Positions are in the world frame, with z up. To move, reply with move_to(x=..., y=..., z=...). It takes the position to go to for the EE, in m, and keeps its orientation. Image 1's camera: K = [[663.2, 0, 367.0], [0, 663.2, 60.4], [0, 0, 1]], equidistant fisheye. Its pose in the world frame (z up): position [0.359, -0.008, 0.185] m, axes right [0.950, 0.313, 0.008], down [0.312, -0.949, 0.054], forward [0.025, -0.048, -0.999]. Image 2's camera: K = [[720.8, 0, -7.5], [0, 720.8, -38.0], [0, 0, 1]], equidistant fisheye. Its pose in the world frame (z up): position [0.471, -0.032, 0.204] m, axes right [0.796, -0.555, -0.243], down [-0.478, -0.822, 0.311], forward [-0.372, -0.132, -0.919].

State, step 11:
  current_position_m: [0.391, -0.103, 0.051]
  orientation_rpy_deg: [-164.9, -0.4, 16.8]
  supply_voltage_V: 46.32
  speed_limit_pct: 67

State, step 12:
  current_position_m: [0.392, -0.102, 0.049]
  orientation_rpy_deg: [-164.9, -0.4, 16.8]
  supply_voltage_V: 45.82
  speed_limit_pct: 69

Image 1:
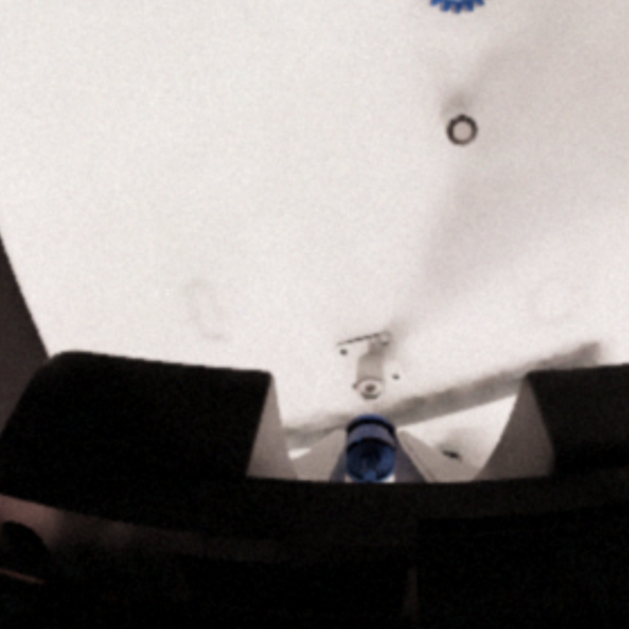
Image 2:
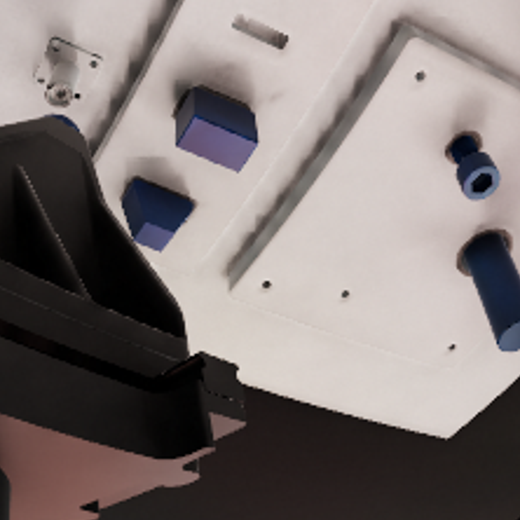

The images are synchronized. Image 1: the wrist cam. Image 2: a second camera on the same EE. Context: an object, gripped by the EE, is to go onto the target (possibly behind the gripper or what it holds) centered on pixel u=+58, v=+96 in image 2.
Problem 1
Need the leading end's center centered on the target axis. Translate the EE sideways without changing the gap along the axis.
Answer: move_to(x=0.391, y=-0.098, z=0.049)
